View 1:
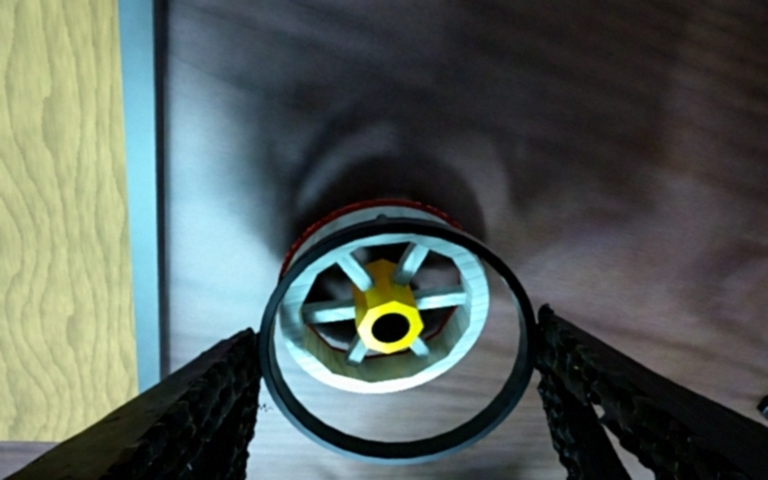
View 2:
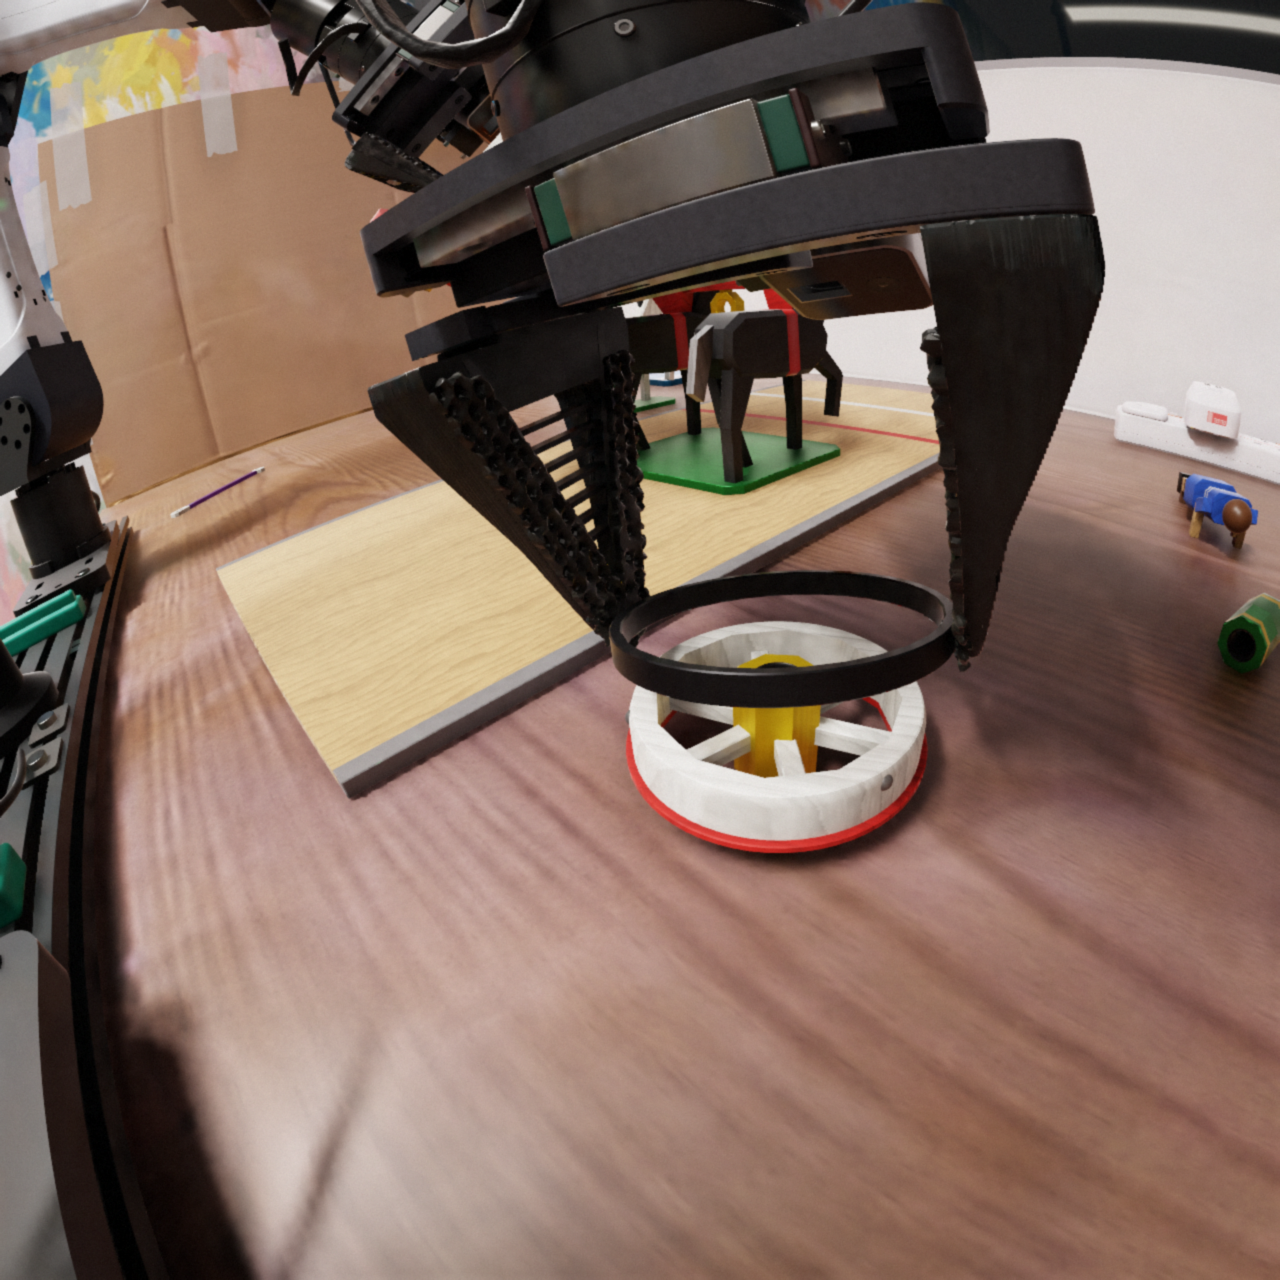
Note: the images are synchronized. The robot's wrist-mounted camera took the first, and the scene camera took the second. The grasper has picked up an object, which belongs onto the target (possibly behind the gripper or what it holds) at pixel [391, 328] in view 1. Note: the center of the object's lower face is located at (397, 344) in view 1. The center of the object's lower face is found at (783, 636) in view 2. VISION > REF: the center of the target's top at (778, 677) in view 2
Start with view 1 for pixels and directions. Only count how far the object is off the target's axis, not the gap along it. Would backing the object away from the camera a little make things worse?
No
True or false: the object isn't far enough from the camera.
True
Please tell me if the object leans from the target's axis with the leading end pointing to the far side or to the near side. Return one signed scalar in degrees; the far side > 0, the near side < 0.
11
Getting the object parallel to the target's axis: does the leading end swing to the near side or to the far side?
near side
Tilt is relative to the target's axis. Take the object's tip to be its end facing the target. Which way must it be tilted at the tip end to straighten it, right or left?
left
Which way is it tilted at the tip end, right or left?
right
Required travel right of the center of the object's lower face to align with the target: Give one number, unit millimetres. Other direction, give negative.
-0.7
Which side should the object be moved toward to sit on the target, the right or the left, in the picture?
left
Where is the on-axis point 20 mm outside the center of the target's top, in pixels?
(404, 382)
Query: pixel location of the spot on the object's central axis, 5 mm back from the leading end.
(398, 355)
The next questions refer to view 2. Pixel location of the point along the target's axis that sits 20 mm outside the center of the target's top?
(778, 594)
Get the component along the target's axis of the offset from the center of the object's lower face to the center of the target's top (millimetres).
9.2
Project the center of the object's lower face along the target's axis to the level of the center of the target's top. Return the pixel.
(783, 672)
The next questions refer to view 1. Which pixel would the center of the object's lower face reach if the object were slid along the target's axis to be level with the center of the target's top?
(391, 322)
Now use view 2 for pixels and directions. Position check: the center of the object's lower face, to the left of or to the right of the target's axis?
right
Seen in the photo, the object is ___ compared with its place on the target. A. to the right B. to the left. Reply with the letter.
A
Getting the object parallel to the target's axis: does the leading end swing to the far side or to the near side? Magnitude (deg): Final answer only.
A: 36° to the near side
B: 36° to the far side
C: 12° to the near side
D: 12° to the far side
D
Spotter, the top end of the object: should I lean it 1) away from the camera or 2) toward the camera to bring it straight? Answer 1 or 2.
2
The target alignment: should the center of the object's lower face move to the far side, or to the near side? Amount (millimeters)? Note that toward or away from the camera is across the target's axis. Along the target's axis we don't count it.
2.0 mm to the near side
